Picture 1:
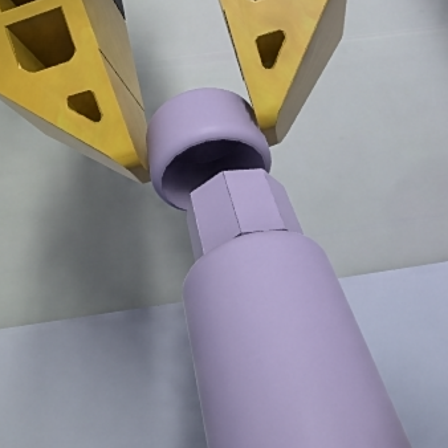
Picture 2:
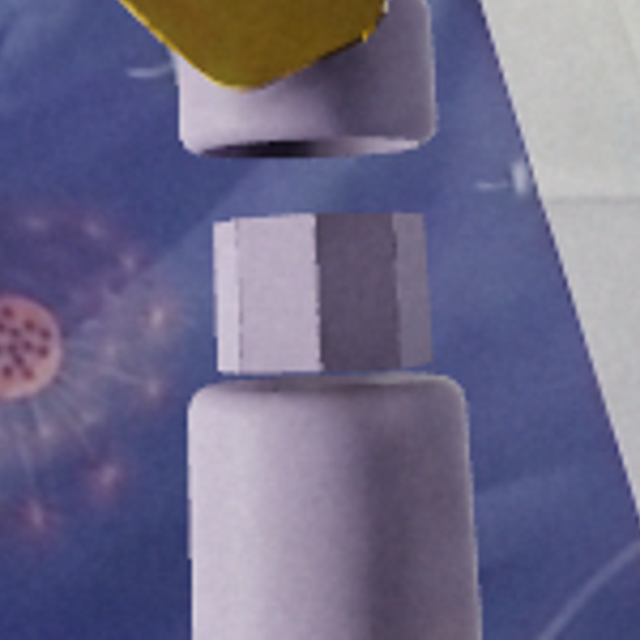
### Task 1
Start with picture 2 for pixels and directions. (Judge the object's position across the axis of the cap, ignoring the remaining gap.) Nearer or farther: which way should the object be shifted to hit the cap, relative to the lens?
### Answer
Farther
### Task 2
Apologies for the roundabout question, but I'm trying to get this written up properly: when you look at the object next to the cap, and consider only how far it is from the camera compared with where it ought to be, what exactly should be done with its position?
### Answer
Move it farther from the camera
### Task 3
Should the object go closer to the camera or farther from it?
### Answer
Farther
